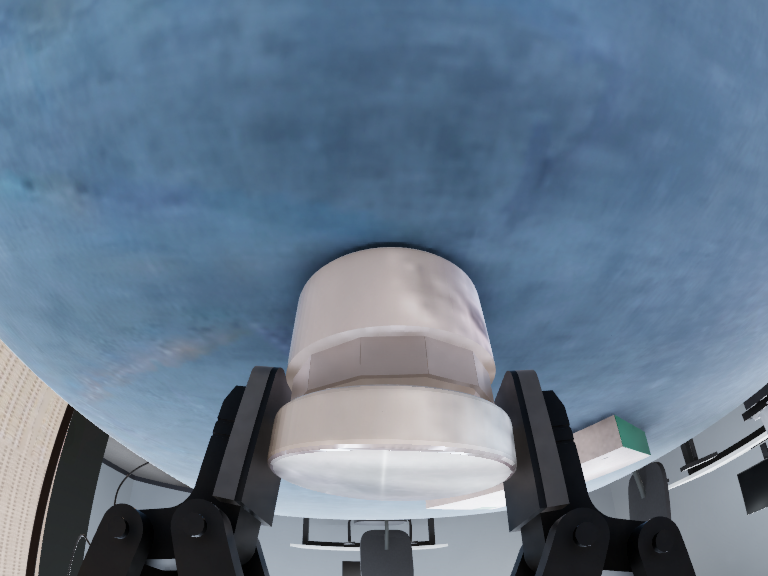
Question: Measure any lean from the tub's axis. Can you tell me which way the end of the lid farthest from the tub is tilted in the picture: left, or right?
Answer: Left
